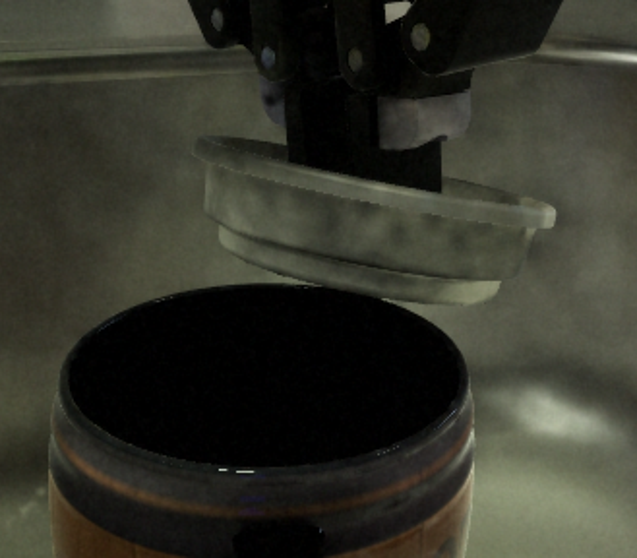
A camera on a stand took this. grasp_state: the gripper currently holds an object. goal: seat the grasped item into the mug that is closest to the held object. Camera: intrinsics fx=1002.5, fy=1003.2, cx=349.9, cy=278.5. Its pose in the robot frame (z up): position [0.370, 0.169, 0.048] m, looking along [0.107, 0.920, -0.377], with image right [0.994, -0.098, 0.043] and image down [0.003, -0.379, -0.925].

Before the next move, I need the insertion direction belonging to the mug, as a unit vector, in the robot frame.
[0.00, 0.00, -1.00]
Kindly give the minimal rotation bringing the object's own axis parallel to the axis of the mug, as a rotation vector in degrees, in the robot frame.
[11, -10, 0]
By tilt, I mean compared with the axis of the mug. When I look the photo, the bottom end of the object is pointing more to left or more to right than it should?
left
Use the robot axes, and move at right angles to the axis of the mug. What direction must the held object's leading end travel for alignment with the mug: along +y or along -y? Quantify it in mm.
24.0 mm -y
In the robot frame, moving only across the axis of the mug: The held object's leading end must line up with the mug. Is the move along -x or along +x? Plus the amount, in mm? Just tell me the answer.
20.7 mm -x
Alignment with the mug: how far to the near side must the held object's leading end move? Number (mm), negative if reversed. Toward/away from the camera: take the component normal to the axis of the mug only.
25.6
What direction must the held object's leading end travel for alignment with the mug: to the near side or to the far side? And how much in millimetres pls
25.6 mm to the near side
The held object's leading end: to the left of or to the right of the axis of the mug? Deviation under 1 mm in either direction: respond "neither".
Right
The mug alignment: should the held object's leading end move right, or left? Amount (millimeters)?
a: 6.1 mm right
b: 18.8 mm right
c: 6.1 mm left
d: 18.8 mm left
d
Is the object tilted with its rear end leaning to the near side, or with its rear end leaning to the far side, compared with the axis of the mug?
Far side
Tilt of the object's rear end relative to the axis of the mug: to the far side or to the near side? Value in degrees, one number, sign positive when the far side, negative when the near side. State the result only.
12
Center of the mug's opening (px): x=267, y=360
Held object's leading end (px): x=356, y=272
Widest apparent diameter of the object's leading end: 277 px
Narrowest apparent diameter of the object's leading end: 44 px
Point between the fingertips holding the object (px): x=368, y=245
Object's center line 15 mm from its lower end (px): x=369, y=208
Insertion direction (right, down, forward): [-0.04, 0.93, 0.38]
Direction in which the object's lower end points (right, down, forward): [-0.20, 0.97, 0.16]
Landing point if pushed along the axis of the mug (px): x=354, y=313
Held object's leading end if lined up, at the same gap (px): x=268, y=315
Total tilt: 15 degrees
